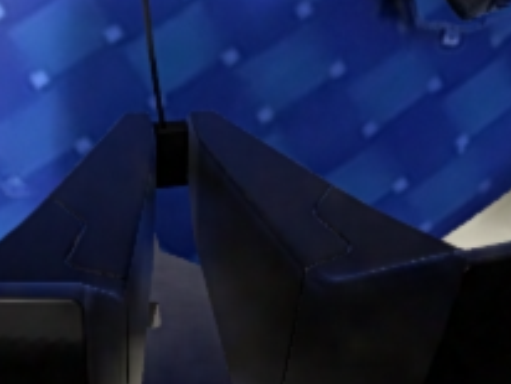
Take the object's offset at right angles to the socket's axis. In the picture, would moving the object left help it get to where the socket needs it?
Yes
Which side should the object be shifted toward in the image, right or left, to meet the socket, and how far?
Left, 3.2 mm
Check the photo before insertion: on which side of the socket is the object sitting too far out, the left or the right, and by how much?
The right, 3.2 mm
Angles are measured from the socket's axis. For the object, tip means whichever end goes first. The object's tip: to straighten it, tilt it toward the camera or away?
Toward, by 14°.
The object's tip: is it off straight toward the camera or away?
Away, by 14°.
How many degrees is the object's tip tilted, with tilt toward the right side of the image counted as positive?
8°
